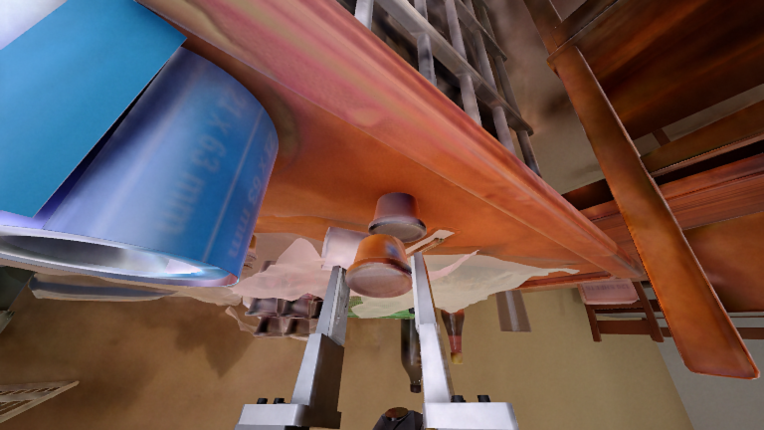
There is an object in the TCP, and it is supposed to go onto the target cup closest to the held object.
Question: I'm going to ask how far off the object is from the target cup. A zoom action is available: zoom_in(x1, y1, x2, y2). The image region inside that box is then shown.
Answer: zoom_in(310, 180, 460, 330)
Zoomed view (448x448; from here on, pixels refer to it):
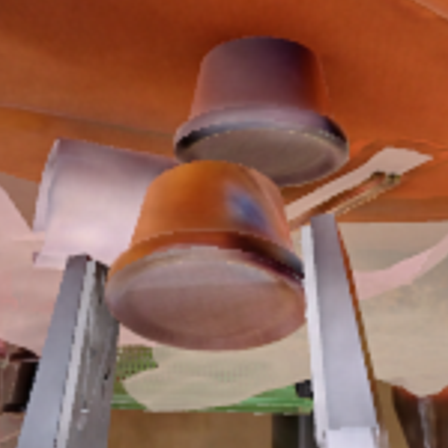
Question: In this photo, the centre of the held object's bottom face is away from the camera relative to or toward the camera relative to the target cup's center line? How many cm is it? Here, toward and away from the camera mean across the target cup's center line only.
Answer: 0.59 cm toward
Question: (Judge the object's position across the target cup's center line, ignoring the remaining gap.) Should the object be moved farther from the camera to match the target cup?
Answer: Yes
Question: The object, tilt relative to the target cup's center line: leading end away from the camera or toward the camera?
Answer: away
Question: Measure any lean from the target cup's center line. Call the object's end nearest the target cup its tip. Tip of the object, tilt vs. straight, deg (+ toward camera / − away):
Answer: -17°
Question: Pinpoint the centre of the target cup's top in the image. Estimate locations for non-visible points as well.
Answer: (260, 160)
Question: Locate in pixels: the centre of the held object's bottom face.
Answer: (213, 200)
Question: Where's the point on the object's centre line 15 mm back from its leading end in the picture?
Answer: (211, 260)
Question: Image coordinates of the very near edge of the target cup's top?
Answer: (264, 123)
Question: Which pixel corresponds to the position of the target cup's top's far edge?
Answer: (258, 189)
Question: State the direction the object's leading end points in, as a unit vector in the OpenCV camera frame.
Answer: [0.03, -0.72, 0.69]
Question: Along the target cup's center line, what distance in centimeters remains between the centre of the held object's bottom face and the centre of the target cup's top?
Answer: 1.22 cm
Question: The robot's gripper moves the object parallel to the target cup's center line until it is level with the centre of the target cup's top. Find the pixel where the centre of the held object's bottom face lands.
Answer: (215, 149)
